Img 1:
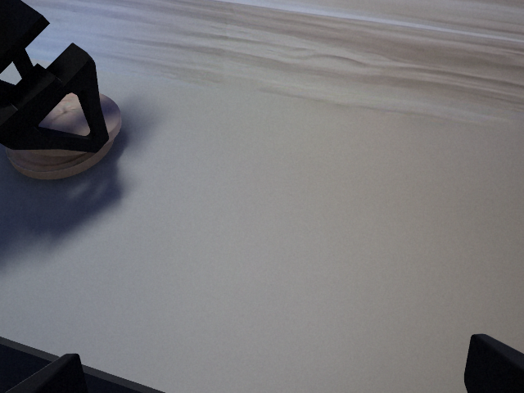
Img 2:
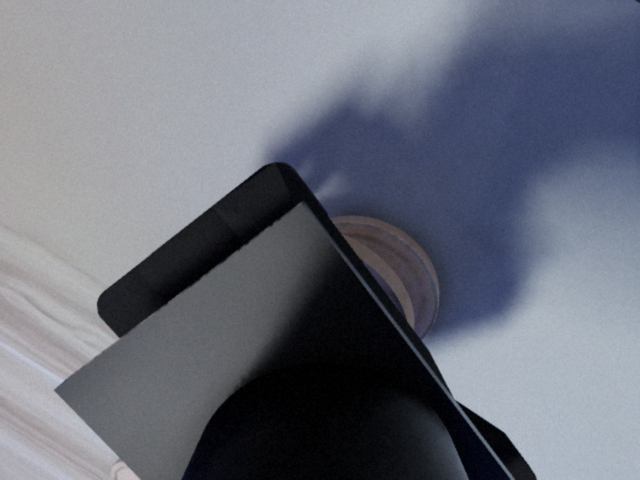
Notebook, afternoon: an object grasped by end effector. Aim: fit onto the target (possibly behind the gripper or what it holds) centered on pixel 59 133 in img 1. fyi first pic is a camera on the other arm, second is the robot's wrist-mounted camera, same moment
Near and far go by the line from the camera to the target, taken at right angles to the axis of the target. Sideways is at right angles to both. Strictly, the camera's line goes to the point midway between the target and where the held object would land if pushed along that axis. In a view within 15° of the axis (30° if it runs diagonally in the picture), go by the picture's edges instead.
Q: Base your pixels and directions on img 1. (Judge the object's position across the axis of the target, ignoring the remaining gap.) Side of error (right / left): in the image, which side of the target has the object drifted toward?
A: Right
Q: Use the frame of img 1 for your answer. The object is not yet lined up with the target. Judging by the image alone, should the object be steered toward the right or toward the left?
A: Toward the left
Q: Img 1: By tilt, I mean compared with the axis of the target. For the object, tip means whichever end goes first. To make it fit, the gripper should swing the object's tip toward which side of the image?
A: Right
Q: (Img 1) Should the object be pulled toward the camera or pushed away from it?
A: pushed
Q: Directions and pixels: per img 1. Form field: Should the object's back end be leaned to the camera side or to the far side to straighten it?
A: The back end should be leaned 4° to the camera side.
